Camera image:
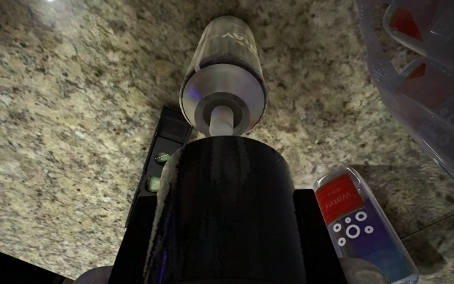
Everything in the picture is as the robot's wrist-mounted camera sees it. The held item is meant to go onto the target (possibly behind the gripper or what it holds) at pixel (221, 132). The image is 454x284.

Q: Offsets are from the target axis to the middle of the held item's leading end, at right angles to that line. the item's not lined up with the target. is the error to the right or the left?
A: to the right
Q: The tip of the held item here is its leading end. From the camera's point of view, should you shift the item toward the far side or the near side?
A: The near side
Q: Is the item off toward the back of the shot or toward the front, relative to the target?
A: Toward the back
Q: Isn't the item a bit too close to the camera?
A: No
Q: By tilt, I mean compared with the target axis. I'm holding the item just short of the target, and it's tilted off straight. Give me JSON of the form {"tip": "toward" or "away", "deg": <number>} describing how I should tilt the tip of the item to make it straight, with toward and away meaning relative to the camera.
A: {"tip": "away", "deg": 6}
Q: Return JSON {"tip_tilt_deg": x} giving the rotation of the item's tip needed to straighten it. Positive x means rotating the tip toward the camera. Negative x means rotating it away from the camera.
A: {"tip_tilt_deg": -6}
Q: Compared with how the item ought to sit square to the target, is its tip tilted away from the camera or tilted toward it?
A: Toward it
